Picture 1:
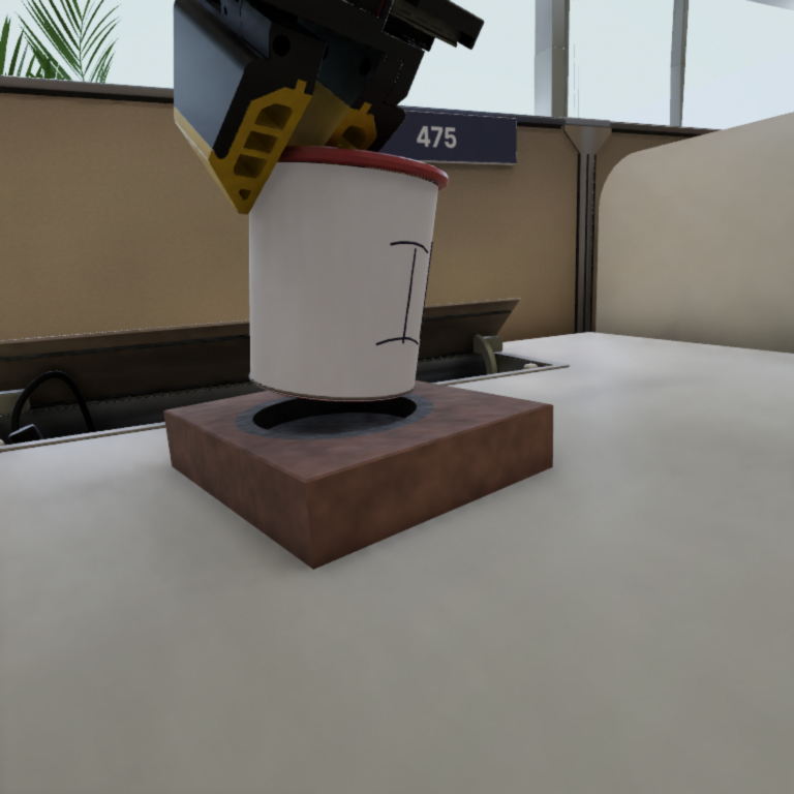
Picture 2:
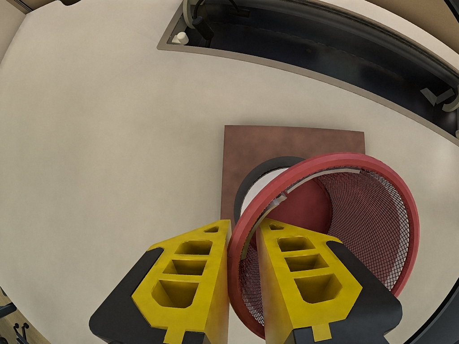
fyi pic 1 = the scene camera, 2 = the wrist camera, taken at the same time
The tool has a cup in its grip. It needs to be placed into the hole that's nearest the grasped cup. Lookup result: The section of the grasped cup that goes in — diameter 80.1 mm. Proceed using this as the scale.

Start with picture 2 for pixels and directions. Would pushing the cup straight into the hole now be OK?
No. Swing the cup's rear end 5° to the left and 6° toward the top of the picture, pivoting on its leading end. Shift the cup 1.9 mm to the right and 2.8 mm toward the top of the picture. Then slide it straight in.
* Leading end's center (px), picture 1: (333, 382)
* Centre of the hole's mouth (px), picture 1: (335, 410)
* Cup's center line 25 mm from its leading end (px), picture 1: (336, 331)
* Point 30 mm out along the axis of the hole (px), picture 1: (331, 350)
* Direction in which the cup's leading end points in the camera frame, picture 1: [-0.08, 0.97, 0.24]
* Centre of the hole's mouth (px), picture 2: (288, 210)
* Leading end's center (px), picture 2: (288, 216)
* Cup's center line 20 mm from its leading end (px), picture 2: (294, 222)
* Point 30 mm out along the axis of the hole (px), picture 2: (293, 215)
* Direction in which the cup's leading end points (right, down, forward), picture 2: [0.04, -0.03, 1.00]
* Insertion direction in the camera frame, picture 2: [0.13, 0.07, 0.99]
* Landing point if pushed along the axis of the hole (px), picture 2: (286, 214)
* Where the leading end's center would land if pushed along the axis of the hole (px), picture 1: (335, 411)
